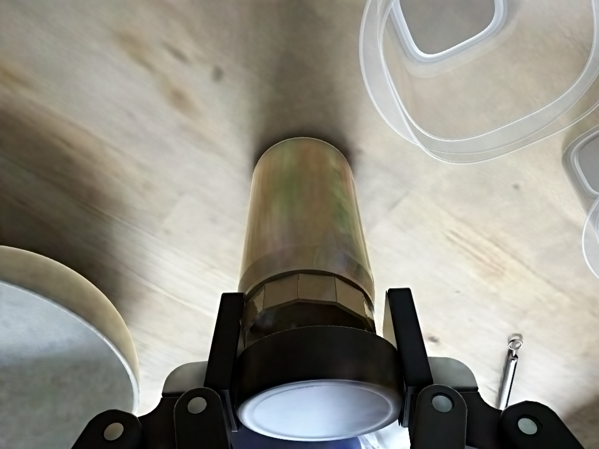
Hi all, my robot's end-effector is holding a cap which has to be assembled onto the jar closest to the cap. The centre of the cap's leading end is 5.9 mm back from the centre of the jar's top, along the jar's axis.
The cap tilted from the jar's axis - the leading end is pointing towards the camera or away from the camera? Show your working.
Leading end at (317, 364)
10 mm back along its center line: (319, 397)
If it were straight, that would be at (318, 393)
The difference has a component of 4.4 px away from the camera
At about 2.17 px/mm, that's 4.4 / 2.17 = 2.0 mm
Its tail end leans asin(2.0 / 10) = 12° that way, so its leading end points towards the camera
Answer: Towards

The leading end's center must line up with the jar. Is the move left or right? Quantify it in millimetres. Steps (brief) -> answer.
Leading end at (317, 364), jar at (307, 348)
Gap along the axis ≈ 5.9 mm
Pushed straight on, it lands at (317, 348)
Its miss has a component of 10.0 px right
Scale that way ≈ 3.26 px/mm
Offset = 10.0 / 3.26 = 3.1 mm
Answer: Left, 3.1 mm

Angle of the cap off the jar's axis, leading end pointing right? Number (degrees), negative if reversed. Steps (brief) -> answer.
Leading end at (317, 364)
10 mm back along its center line: (319, 397)
If it were straight, that would be at (318, 393)
The difference has a component of 1.0 px right
At about 3.55 px/mm, that's 1.0 / 3.55 = 0.3 mm
Its tail end leans asin(0.3 / 10) = 2° that way, so its leading end points left
Answer: -2
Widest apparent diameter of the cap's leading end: 162 px
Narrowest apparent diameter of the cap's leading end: 76 px
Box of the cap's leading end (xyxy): [236, 321, 398, 398]
